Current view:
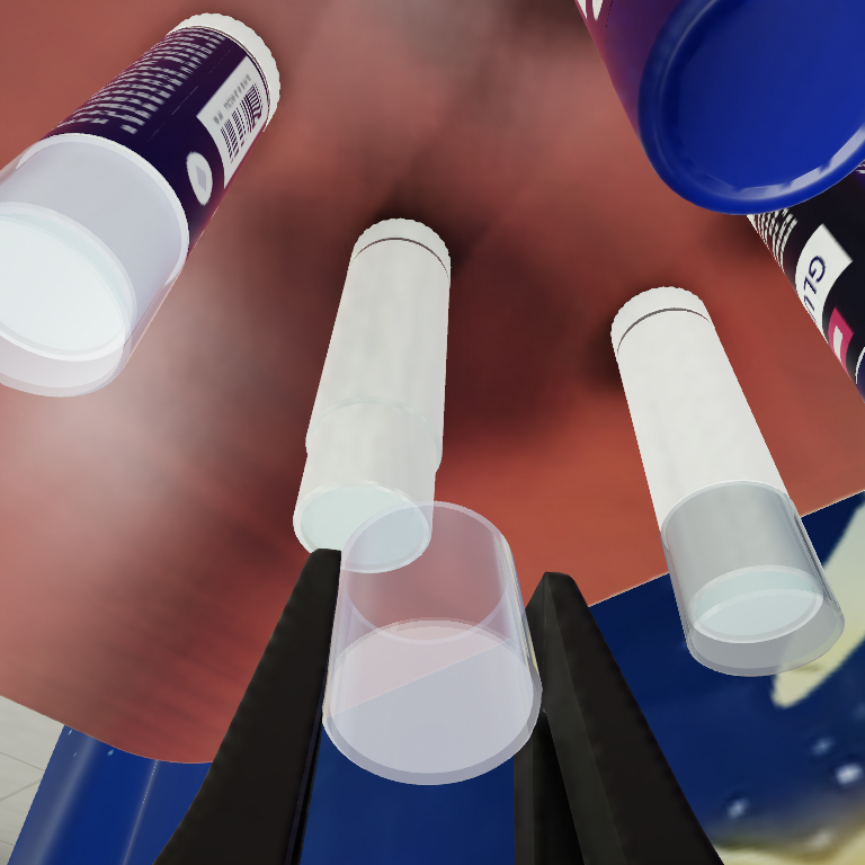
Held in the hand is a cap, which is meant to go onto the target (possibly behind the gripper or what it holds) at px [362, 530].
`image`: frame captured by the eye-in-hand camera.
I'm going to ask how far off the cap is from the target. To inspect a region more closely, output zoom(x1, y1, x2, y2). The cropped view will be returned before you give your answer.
zoom(160, 385, 640, 865)
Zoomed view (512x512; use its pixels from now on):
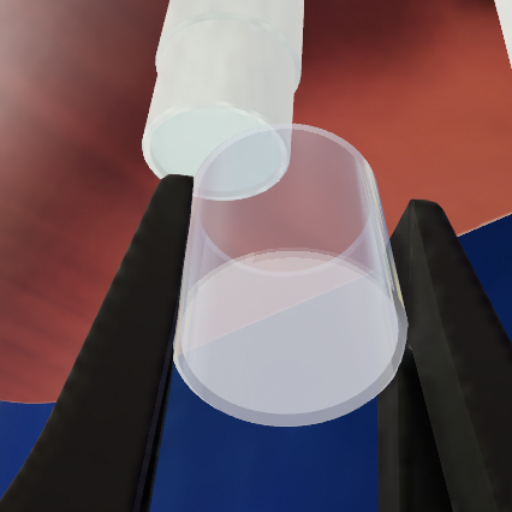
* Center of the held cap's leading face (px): [284, 203]
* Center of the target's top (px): [215, 155]
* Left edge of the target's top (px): [141, 148]
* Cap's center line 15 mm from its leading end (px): [287, 282]
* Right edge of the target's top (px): [290, 162]
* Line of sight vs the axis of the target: 49°
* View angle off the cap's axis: 36°
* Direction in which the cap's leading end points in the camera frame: [-0.03, -0.43, 0.90]
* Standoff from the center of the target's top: 14 mm
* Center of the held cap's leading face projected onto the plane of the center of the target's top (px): [288, 129]
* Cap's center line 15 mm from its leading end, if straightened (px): [278, 305]
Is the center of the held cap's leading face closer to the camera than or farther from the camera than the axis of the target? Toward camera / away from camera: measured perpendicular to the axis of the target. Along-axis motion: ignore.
Closer
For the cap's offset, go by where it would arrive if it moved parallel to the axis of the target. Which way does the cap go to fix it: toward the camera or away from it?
Away from the camera, 7 mm.
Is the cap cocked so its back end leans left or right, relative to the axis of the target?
Right
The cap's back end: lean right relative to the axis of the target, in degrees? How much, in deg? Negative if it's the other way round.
+2
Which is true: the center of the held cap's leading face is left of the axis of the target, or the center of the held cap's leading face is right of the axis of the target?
Right
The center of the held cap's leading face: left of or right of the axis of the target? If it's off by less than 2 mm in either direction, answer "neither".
Right
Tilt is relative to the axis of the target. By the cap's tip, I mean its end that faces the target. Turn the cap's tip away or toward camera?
toward
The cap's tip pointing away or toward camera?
away
